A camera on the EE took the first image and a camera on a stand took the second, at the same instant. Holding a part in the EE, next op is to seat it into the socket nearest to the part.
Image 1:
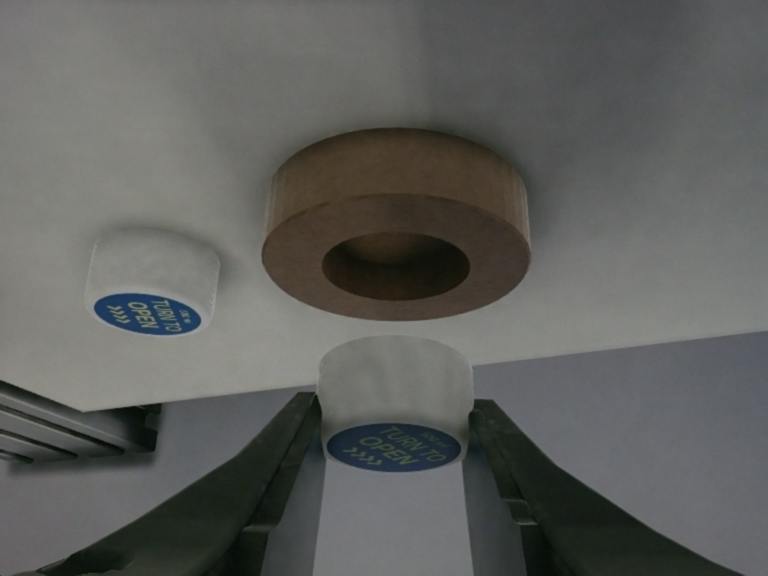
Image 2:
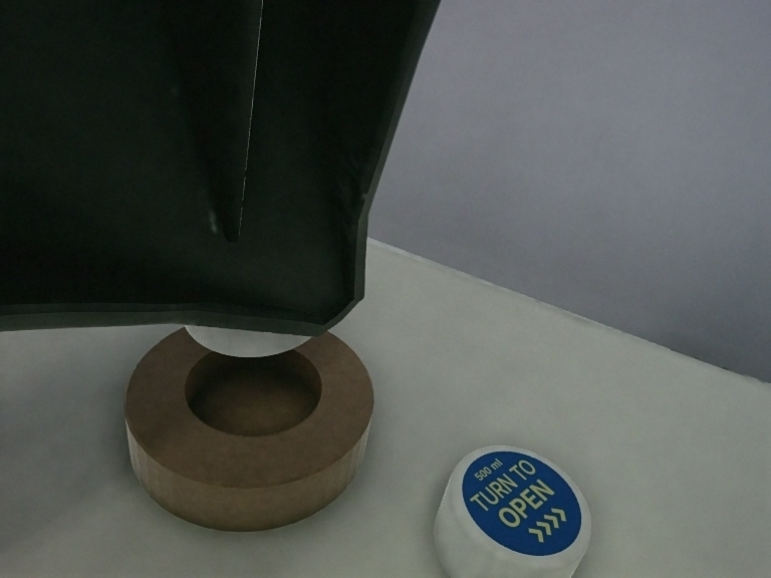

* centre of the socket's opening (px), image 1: (395, 269)
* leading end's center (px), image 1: (395, 372)
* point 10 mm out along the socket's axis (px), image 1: (395, 312)
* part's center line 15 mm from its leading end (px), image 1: (393, 444)
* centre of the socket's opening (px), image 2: (255, 384)
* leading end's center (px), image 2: (257, 305)
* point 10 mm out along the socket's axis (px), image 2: (256, 352)
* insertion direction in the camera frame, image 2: [-0.15, 0.82, 0.56]
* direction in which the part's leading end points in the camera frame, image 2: [-0.07, 0.77, 0.63]
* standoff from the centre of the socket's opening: 22.8 mm
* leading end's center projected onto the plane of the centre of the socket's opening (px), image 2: (254, 384)
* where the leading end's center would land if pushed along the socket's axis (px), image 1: (396, 269)
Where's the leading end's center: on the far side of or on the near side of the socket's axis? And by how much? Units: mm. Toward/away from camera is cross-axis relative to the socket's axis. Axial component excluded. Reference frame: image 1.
near side, 0.2 mm
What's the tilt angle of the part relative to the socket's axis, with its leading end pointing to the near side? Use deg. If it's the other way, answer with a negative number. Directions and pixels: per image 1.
-7
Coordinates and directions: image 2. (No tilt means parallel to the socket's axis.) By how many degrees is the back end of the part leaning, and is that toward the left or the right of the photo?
5°, toward the left.
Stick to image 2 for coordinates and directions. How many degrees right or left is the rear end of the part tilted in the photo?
5° left.
